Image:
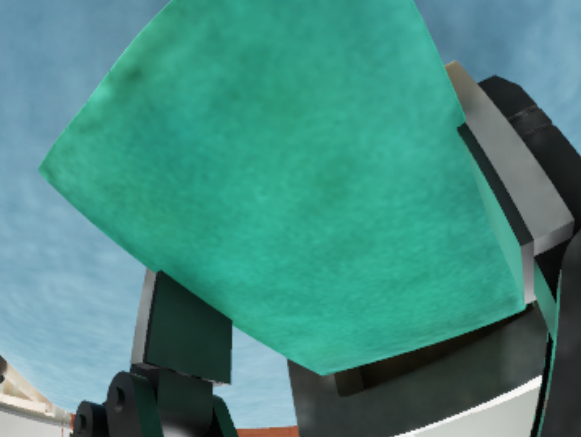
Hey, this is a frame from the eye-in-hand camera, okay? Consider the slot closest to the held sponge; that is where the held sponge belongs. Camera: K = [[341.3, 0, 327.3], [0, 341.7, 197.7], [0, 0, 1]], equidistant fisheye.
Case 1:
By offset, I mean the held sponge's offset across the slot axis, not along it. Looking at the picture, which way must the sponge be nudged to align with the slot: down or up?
Down
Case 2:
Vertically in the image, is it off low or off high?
High
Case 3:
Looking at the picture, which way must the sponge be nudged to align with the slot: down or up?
Down
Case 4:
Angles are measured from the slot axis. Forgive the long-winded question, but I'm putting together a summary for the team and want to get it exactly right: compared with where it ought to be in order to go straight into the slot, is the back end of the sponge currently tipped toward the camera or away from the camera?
Away
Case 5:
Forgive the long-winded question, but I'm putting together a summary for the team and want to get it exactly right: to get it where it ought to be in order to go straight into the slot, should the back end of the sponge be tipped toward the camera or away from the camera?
Toward
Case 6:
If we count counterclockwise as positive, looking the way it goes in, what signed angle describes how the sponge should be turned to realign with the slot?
6°
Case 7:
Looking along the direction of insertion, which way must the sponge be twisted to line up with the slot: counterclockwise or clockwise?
counterclockwise
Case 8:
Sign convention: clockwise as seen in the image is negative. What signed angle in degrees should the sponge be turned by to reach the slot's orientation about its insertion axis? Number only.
6
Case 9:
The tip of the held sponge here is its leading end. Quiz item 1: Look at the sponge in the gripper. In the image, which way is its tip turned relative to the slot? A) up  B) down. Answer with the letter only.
B
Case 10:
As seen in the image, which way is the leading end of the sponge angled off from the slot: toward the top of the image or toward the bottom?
bottom
